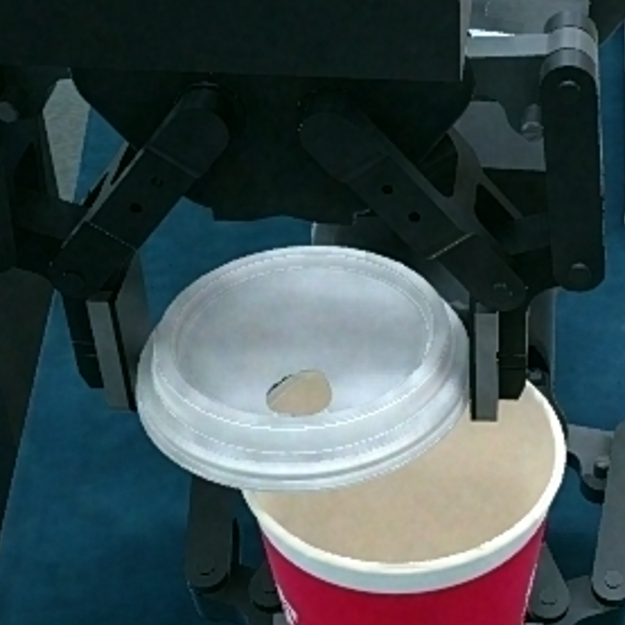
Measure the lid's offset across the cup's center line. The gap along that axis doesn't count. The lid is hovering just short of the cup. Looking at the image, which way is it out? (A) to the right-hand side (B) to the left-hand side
B
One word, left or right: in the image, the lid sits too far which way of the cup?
left
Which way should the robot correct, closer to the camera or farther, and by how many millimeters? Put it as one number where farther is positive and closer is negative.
-21.8 mm
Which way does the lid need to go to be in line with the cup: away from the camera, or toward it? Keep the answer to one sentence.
It needs to go toward the camera.
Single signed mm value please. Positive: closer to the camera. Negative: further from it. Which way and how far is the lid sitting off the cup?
-21.8
